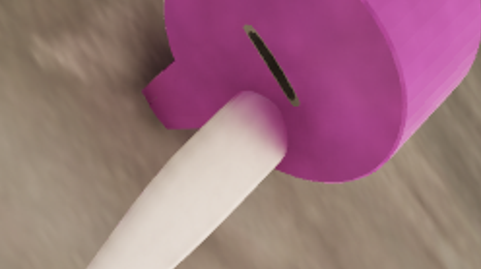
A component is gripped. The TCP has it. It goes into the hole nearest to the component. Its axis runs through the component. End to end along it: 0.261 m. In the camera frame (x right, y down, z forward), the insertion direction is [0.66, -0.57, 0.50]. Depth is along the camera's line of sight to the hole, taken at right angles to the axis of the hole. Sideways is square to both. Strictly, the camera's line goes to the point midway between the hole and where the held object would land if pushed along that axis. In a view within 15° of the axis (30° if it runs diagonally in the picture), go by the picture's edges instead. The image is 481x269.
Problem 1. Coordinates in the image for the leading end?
(276, 108)
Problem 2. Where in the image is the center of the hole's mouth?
(273, 65)
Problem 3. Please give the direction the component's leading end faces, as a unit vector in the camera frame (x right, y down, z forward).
[0.60, -0.61, 0.52]
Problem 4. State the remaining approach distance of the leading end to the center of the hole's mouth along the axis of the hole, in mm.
7.3 mm
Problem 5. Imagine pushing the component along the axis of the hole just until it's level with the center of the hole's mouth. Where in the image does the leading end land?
(296, 90)
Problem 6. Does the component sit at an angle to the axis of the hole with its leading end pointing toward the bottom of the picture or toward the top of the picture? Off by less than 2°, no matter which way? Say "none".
up
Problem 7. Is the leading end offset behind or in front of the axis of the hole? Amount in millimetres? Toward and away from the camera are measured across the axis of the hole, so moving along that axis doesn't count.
in front, 0.2 mm
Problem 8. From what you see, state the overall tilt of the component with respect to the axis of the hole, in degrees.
4°
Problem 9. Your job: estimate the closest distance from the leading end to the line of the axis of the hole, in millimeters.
7.1 mm
